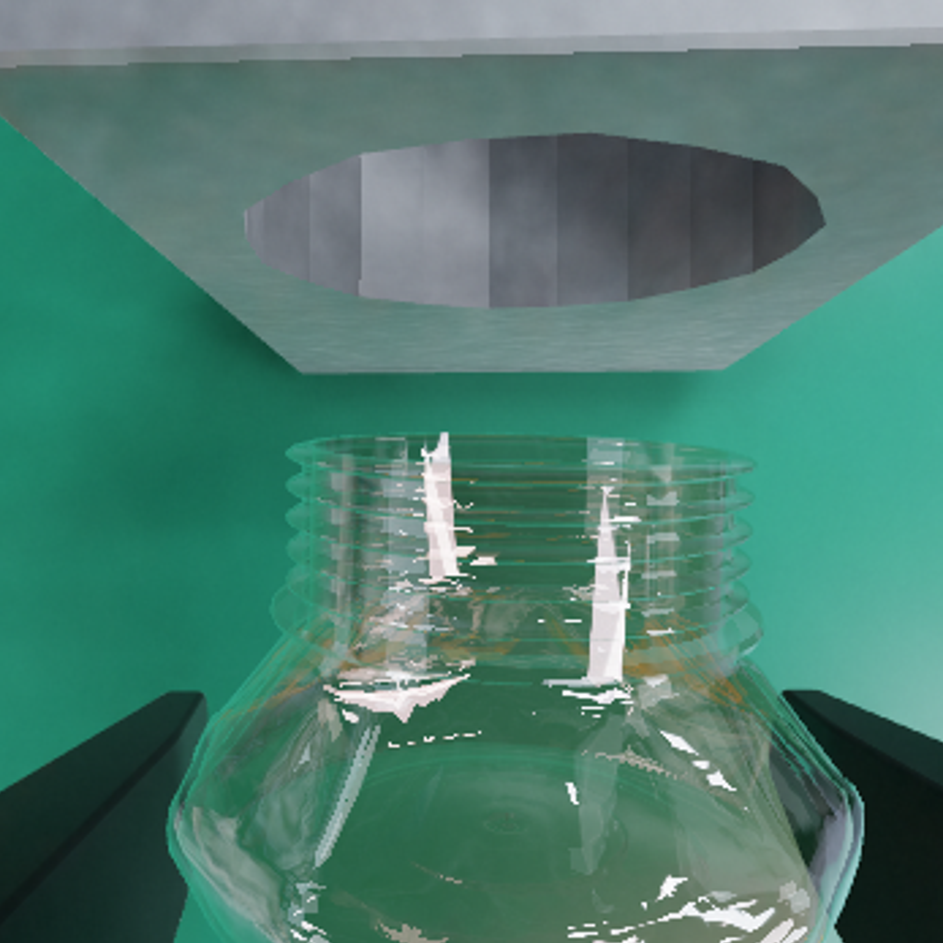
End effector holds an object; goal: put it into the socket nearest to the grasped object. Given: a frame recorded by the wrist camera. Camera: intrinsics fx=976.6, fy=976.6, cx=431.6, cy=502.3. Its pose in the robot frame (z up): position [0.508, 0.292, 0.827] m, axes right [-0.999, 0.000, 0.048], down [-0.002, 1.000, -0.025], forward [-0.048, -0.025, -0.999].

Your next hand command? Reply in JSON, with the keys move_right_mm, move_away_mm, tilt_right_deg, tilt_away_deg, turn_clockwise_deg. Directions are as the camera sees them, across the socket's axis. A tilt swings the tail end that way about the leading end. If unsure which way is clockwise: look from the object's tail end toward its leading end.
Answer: {"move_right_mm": 0.8, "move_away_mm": 4.0, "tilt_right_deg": 2, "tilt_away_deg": -9, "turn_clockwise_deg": 0}
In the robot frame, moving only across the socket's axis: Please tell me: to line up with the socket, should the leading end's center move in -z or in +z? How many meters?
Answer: -z, 0.0038 m
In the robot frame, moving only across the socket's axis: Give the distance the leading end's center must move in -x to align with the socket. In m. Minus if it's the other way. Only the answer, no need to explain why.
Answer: 0.0013
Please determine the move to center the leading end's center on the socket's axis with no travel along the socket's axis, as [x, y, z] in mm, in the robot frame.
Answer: [-1.3, 0.0, -3.8]
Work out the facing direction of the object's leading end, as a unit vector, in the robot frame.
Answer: [-0.01, -0.99, 0.16]
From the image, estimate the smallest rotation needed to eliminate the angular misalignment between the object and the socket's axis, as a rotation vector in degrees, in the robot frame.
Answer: [9, 0, 1]
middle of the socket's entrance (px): [525, 245]
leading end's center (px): [517, 446]
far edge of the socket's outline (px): [524, 308]
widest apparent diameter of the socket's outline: 576 px
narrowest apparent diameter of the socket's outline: 172 px
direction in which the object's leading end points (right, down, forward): [0.02, -0.99, -0.13]
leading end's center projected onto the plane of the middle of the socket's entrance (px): [517, 234]
